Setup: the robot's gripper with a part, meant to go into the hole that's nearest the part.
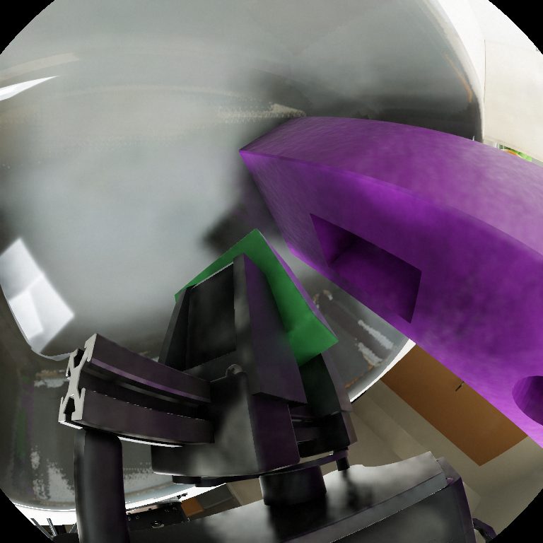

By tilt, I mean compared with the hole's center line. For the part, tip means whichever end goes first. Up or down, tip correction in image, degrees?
Up 7°
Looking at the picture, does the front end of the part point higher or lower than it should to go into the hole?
lower
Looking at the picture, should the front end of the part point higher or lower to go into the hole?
higher
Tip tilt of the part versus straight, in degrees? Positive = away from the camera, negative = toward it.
-14°
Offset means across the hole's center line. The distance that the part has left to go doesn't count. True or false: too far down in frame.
False
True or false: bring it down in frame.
True
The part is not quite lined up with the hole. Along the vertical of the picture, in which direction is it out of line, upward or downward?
Upward
